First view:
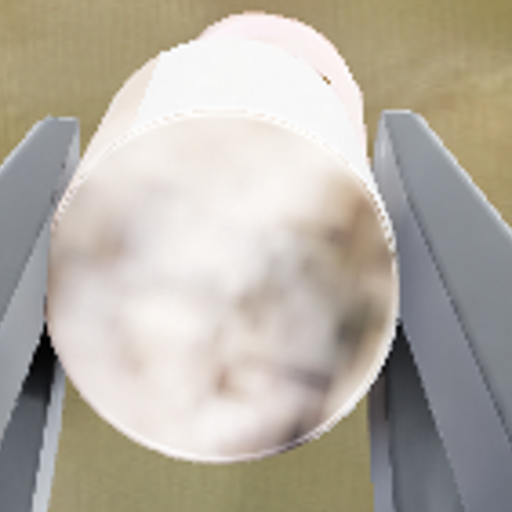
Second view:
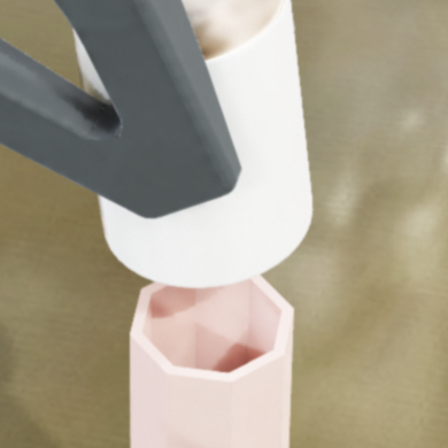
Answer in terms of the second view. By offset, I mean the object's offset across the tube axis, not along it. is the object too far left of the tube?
yes

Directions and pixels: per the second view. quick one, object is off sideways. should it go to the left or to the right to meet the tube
to the right

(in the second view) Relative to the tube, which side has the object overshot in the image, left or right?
Left

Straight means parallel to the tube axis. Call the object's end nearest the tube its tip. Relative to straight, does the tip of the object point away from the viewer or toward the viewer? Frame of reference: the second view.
toward

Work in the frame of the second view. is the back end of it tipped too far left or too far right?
left

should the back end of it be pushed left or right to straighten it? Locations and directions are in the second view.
right

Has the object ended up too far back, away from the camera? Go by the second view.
Yes

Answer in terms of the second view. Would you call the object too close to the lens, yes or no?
No
